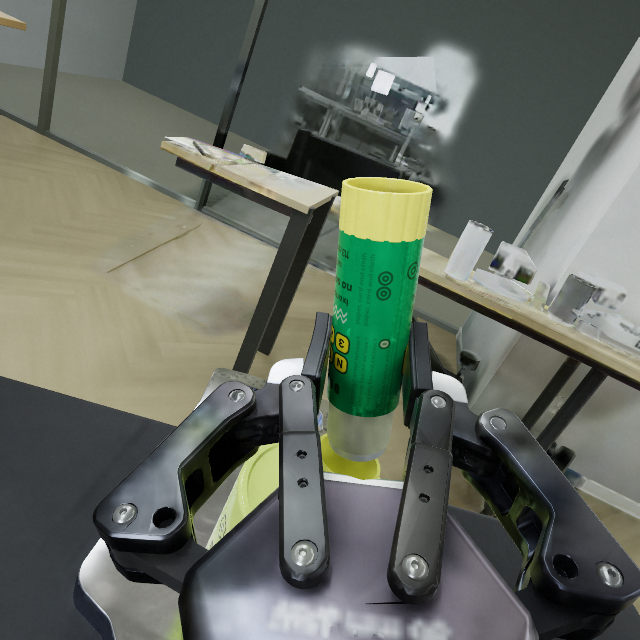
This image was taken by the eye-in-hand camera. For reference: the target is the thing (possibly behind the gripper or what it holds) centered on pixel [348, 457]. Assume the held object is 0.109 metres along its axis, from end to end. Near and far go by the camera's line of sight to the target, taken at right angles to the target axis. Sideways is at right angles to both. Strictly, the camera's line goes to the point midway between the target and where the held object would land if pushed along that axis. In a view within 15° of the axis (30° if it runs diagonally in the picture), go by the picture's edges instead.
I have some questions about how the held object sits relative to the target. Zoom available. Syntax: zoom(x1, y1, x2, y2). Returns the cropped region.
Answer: zoom(280, 210, 610, 540)
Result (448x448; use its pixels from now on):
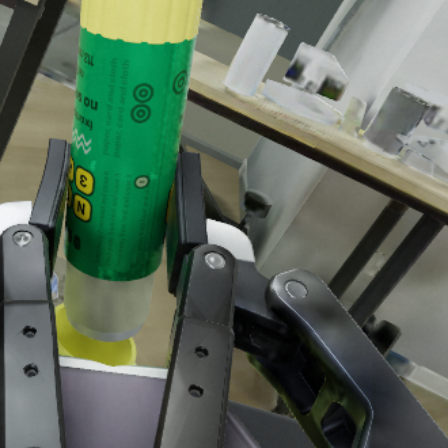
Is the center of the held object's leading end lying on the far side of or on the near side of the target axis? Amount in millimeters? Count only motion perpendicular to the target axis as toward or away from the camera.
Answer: Far side, 0.6 mm
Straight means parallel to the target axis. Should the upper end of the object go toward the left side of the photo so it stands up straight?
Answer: No
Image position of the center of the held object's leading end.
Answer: (104, 316)
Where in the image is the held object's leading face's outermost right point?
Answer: (142, 328)
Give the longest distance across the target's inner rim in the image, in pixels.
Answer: 86 px
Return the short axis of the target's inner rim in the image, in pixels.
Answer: 53 px
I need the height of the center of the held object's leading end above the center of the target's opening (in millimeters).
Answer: 8.7 mm
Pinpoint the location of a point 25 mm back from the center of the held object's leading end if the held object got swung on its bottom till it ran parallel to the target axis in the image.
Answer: (138, 256)
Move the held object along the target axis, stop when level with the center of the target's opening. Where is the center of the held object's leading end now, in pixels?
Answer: (94, 335)
